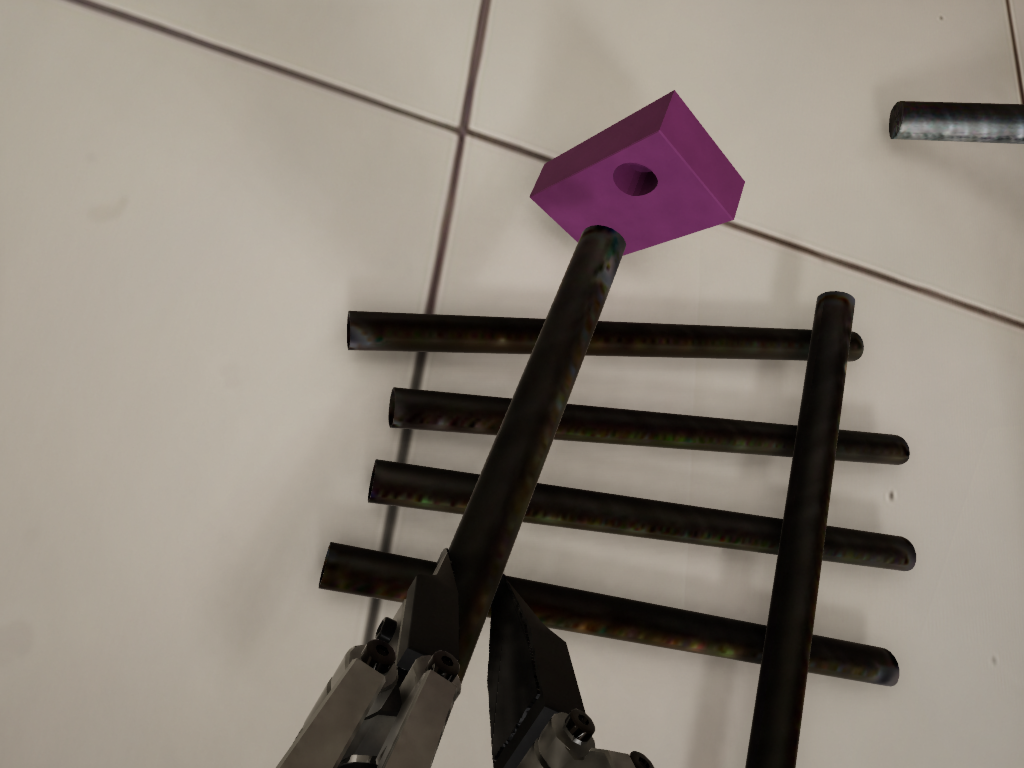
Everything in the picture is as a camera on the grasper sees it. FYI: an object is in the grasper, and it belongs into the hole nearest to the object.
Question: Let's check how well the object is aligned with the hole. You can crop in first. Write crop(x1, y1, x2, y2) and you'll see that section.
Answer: crop(470, 130, 730, 390)
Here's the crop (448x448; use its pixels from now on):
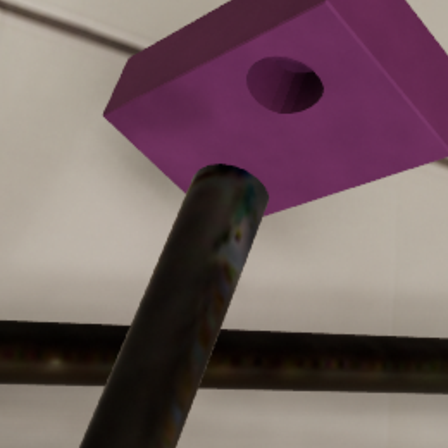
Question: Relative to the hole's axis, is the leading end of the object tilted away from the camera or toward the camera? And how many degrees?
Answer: 5 deg away
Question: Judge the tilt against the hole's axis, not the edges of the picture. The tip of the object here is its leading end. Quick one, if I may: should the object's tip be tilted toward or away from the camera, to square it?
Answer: Toward
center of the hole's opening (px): (284, 86)
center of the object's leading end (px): (230, 193)
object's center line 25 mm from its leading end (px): (197, 275)
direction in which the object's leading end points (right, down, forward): [0.36, -0.83, 0.43]
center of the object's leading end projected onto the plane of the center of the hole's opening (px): (273, 81)
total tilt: 5 deg
